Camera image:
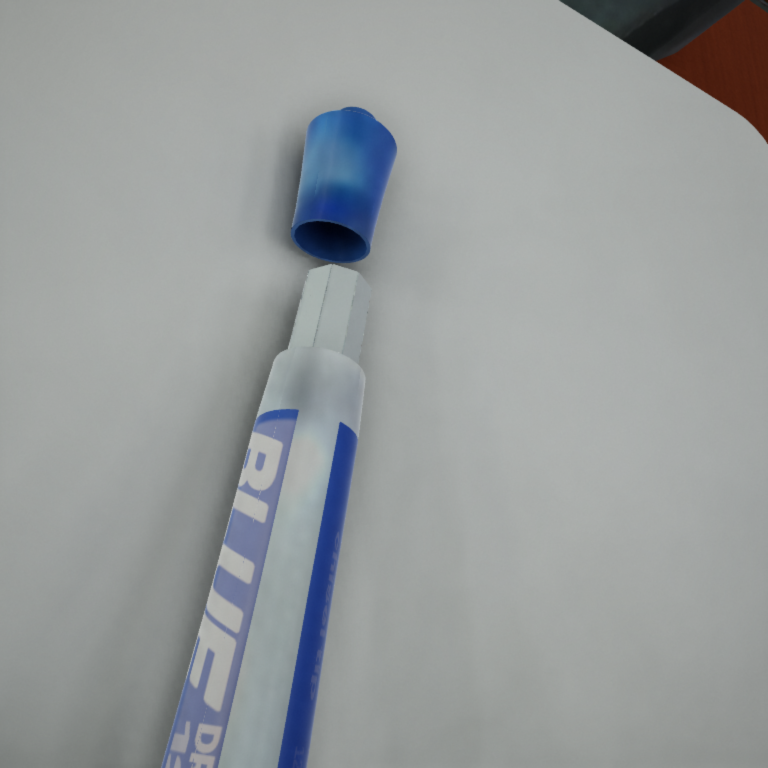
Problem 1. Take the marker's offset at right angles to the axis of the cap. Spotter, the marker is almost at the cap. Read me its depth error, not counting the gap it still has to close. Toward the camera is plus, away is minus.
+1.6 mm
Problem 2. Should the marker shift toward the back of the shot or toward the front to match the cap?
Toward the back
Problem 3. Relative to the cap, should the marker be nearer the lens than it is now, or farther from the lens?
Farther
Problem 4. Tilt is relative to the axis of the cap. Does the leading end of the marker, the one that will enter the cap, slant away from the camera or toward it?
away
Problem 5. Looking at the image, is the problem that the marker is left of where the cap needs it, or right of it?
It's right of it.
